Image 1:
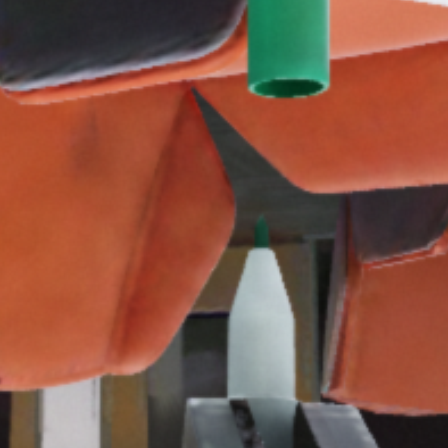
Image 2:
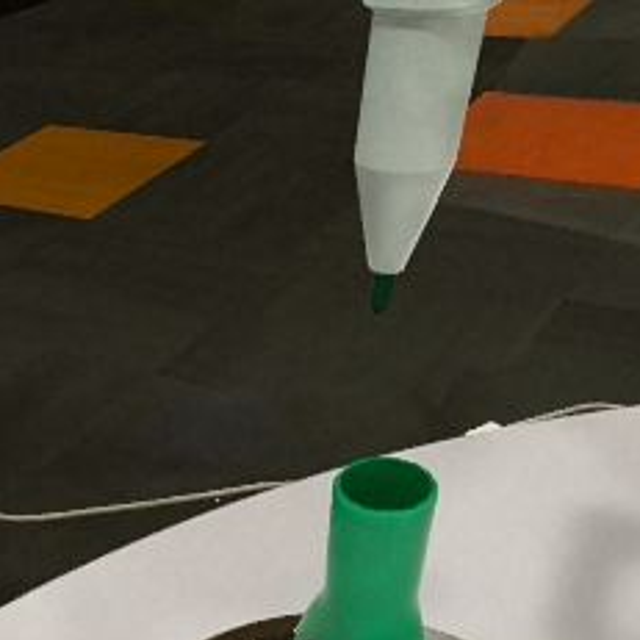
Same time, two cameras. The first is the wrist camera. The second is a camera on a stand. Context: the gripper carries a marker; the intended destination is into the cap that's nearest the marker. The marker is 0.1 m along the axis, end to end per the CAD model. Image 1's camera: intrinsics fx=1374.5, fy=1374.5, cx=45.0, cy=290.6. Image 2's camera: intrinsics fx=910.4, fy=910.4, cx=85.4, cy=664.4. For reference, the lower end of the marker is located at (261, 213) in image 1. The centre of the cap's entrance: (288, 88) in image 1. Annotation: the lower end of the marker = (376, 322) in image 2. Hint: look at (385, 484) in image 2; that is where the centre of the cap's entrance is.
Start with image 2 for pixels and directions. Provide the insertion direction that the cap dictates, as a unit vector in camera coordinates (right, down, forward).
[0.12, 0.69, 0.71]
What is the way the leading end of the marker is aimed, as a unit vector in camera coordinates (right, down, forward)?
[0.05, 0.74, 0.68]
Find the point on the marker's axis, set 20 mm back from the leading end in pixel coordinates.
(418, 76)
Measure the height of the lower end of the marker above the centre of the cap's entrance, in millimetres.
16.8 mm
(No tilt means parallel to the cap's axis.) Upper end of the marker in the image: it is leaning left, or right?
right
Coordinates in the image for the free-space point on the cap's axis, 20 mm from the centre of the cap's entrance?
(410, 300)
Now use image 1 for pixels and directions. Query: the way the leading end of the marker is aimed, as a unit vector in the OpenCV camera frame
[0.04, -0.98, 0.21]
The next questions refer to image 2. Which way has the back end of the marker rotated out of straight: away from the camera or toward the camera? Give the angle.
Away from the camera, 4°
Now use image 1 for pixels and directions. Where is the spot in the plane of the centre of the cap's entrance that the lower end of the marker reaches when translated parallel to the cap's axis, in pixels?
(261, 88)
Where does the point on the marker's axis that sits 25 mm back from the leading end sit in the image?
(260, 403)
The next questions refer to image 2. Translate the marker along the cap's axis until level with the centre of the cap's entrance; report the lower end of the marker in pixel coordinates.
(359, 470)
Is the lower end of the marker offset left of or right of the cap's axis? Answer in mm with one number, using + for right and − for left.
-2.8
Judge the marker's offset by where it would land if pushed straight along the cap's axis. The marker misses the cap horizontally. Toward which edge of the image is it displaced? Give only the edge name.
left
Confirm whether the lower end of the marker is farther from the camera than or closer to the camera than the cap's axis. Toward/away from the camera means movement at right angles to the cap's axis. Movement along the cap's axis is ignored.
farther
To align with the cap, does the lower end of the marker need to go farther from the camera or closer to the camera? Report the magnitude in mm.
closer, 2.2 mm
